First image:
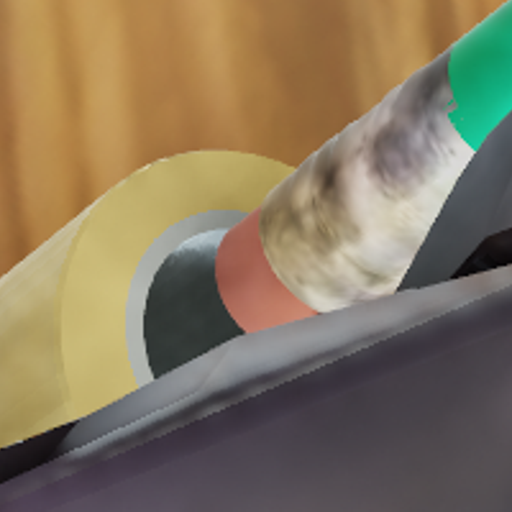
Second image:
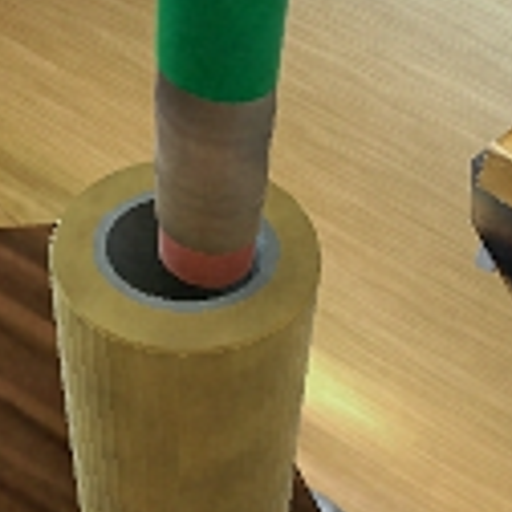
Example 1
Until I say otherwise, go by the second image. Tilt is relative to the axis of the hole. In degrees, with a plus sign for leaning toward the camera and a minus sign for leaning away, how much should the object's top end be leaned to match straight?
-8°
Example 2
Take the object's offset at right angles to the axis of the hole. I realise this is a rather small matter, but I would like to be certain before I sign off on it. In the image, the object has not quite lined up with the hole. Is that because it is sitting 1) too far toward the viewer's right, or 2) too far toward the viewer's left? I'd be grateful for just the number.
1
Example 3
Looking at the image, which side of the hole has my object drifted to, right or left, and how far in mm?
Right, 2.0 mm
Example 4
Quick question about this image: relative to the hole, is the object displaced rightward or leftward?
It's displaced rightward.
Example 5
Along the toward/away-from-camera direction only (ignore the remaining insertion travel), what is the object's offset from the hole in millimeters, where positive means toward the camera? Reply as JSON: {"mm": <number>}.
{"mm": 2.7}
